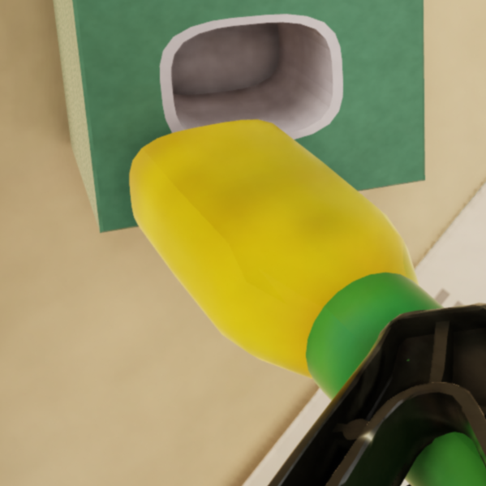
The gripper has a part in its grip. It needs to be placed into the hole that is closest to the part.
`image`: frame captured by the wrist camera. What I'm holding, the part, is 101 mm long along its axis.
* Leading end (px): (207, 173)
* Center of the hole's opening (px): (254, 82)
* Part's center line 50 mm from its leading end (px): (346, 316)
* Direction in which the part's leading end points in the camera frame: [-0.50, -0.36, 0.79]
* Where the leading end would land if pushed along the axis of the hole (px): (186, 144)

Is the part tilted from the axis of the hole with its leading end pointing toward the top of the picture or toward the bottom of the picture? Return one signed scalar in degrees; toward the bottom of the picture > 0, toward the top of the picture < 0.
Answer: -6

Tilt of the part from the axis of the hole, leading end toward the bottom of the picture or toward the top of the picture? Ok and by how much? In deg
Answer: Up, 6°

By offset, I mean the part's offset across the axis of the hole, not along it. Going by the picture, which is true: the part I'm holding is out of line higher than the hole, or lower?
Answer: lower

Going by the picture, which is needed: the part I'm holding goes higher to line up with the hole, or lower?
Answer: higher

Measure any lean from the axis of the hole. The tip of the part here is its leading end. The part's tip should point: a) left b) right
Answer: b

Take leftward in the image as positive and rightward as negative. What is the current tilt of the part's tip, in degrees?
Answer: 9°
